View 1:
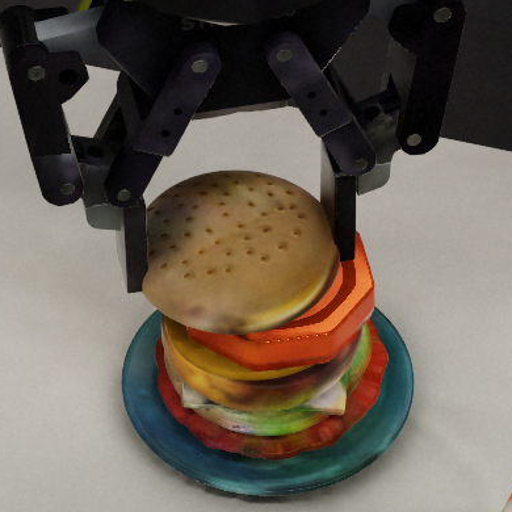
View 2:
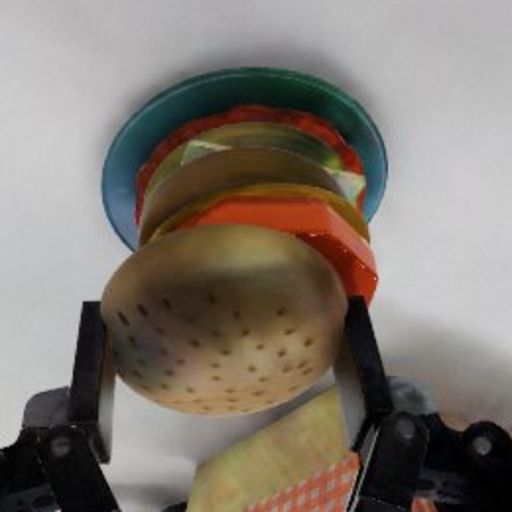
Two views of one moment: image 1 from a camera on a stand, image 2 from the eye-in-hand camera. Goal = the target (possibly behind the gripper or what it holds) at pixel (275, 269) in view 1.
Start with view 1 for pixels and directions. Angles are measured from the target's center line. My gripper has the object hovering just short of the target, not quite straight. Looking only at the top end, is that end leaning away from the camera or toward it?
Away from the camera.

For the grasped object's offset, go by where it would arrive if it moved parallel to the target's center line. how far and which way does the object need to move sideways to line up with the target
13 mm right

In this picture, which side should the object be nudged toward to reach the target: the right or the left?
It should be nudged toward the right.
